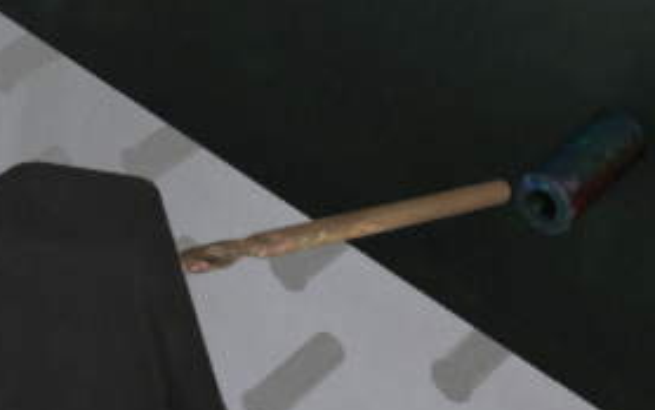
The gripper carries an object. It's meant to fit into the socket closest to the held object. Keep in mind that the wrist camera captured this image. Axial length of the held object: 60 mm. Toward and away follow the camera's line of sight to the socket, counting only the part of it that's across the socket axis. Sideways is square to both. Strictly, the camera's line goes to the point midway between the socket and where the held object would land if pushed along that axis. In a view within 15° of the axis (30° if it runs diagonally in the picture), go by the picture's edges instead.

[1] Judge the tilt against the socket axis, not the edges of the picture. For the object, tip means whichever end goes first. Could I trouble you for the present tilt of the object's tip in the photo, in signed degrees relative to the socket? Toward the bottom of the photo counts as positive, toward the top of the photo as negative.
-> +19°
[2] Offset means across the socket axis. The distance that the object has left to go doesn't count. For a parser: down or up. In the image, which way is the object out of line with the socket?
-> up
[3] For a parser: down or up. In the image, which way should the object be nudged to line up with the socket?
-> down
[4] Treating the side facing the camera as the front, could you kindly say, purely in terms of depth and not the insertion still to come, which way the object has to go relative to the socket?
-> Toward the front
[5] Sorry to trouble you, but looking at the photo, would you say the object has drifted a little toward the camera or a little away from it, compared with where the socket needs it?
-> away
